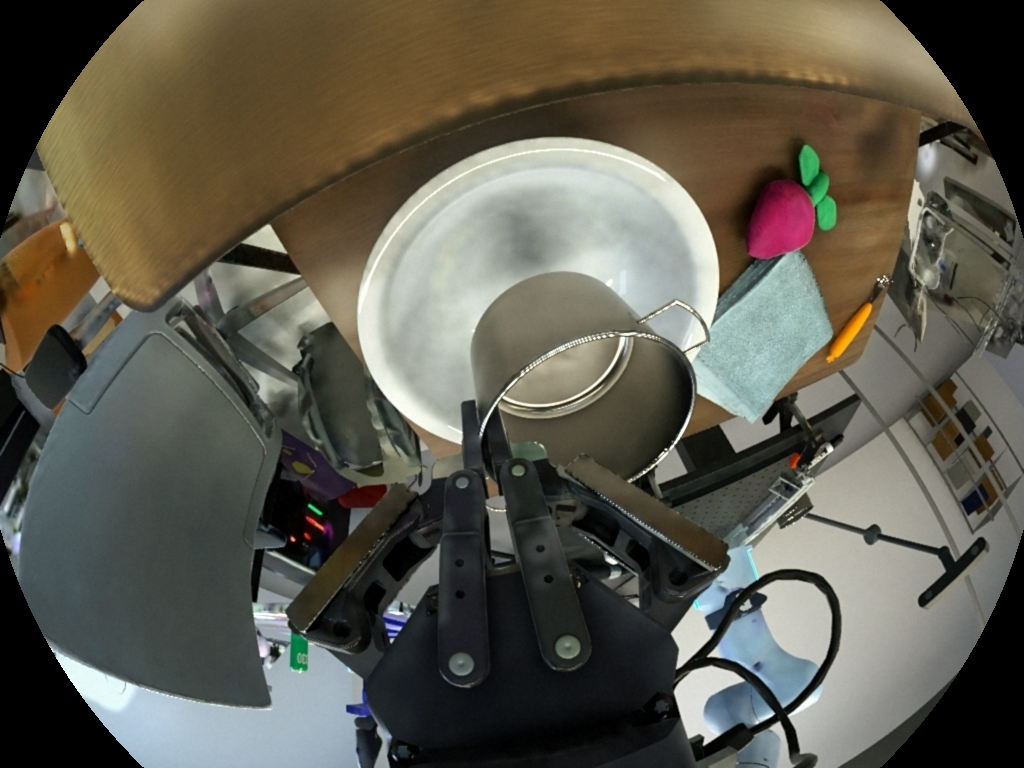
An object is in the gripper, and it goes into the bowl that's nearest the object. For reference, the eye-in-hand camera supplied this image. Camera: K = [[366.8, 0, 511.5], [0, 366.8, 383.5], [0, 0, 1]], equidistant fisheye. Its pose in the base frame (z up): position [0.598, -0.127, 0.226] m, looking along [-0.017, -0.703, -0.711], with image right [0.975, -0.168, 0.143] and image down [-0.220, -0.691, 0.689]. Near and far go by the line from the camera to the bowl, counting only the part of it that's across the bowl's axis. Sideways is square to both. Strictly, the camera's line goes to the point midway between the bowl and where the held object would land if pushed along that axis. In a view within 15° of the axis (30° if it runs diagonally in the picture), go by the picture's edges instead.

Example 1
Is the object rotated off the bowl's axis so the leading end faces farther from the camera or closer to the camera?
farther
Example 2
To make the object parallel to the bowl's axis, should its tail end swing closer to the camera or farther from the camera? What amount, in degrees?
farther, 5.2°
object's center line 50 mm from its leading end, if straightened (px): [578, 418]
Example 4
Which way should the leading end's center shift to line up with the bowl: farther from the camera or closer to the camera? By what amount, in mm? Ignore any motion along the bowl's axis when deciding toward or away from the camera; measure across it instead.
closer, 2.5 mm
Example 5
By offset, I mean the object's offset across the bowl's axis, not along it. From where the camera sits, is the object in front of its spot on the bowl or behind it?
behind
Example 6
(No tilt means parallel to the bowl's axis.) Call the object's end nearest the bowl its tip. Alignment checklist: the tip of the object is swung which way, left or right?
left
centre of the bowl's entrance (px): [554, 336]
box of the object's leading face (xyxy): [470, 270, 629, 411]
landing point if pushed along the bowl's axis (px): [550, 341]
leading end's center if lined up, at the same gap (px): [557, 343]
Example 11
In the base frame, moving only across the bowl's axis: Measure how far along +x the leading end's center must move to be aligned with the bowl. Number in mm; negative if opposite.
2.5
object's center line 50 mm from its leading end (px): [583, 409]
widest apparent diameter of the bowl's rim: 342 px
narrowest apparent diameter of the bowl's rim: 280 px
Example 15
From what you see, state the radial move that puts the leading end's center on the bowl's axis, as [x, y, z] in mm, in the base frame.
[2.5, 3.0, 0.0]
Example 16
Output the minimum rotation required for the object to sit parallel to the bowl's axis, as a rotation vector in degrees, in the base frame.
[6, -3, 0]
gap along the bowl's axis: 6.4 mm
